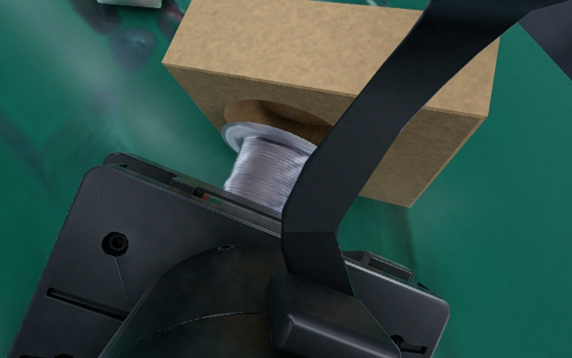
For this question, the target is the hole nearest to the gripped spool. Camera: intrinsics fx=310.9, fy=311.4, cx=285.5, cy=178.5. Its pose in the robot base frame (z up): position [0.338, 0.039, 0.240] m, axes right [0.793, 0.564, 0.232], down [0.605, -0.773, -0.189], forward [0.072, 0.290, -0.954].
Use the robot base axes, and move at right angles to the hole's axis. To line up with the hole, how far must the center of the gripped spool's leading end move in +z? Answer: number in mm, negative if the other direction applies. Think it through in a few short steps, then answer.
Move right ≈ 0.5 mm, along [0.95, 0.30, 0.12]
Move away from the camera ≈ -10.5 mm, along [0.11, 0.03, -0.99]
z: 0.5 × 0.12 + -10.5 × -0.99 = 10.5 mm
Answer: 10.5

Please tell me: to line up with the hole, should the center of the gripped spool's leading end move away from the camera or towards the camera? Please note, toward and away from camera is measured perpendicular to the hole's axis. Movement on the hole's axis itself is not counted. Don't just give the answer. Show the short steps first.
Leading end at [279, 154], hole at [286, 136]
Gap along the axis ≈ 6.9 mm
Pushed straight in, it lands at [282, 142]
Its miss has a component of 7.2 px away from the camera
Scale that way ≈ 0.69 px/mm
Offset = 7.2 / 0.69 = 10.4 mm
Answer: Towards

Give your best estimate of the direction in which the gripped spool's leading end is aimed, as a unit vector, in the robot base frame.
[-0.25, 0.97, -0.02]

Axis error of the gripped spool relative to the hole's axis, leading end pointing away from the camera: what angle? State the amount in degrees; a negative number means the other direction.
2

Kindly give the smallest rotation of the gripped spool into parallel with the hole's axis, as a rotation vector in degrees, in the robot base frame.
[1, 0, 3]

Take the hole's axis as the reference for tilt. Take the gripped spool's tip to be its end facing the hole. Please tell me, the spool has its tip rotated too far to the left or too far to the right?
Too far to the right.

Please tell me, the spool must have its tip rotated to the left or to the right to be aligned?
To the left.

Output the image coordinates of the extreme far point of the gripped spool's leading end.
[273, 171]

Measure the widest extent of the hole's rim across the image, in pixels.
133 px

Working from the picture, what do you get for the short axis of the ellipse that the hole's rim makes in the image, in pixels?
50 px

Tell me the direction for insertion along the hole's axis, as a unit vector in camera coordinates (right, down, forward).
[0.30, -0.92, 0.25]

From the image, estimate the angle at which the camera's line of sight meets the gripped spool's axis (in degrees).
70°

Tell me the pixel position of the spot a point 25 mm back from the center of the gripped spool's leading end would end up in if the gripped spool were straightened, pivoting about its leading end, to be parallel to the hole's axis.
[264, 196]
